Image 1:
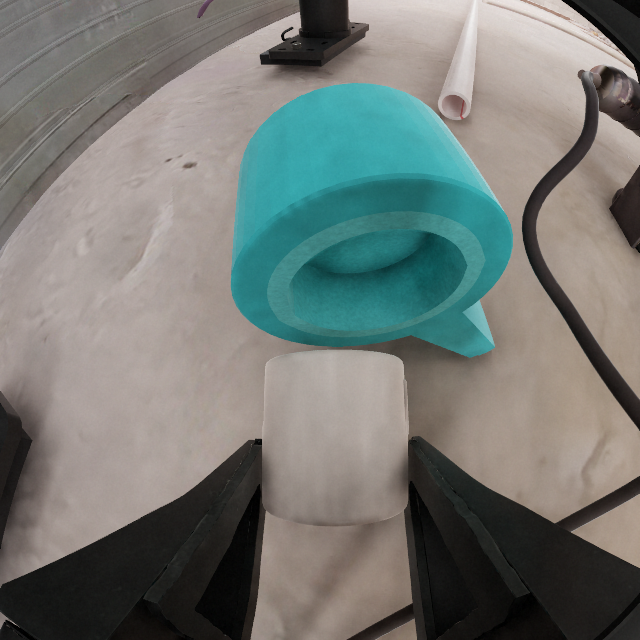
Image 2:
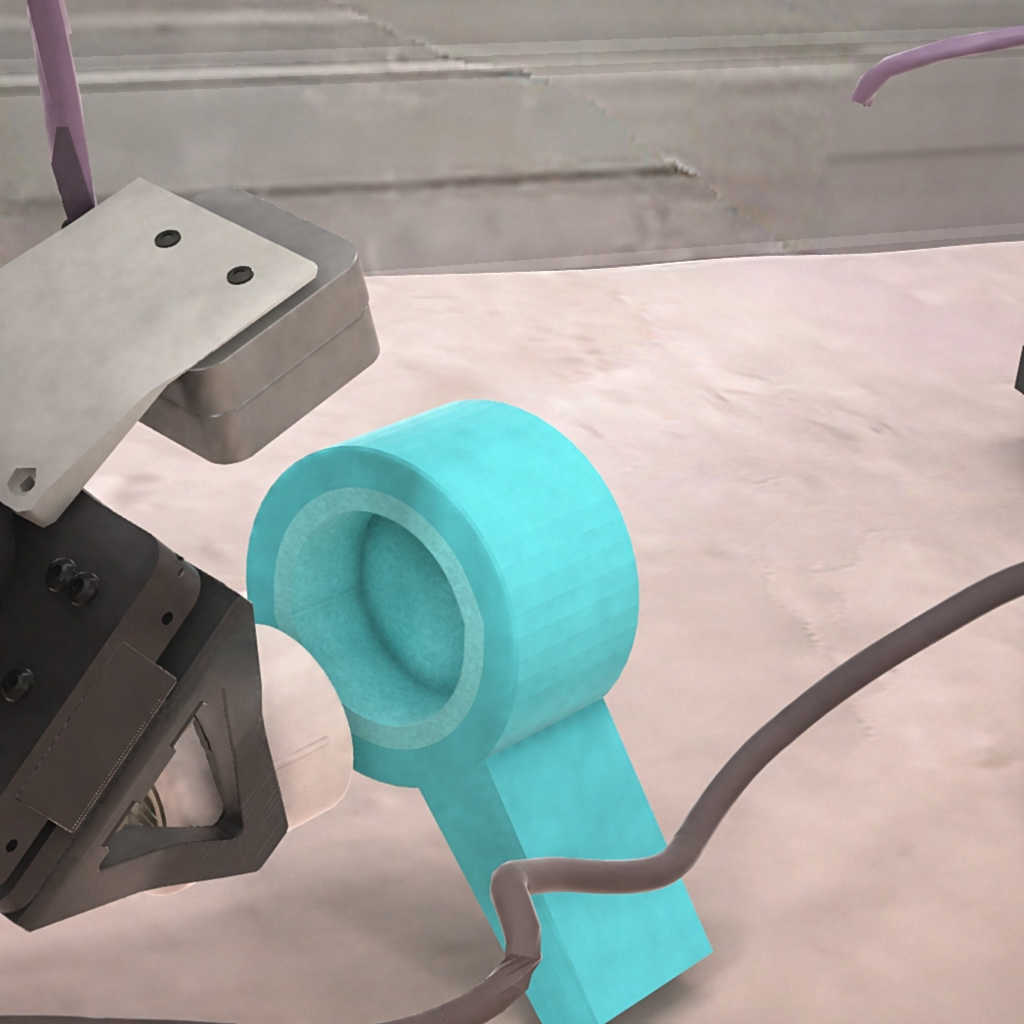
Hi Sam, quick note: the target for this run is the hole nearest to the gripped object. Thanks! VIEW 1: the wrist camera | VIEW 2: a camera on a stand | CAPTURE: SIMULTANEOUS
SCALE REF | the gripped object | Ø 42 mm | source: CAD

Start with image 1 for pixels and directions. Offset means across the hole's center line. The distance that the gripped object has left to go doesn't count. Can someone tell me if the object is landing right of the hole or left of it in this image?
It's landing left of it.

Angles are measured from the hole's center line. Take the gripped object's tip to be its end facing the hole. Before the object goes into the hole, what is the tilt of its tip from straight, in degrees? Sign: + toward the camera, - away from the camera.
+6.8°

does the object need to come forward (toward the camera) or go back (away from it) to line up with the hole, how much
forward, 22.7 mm

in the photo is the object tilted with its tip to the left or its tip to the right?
right
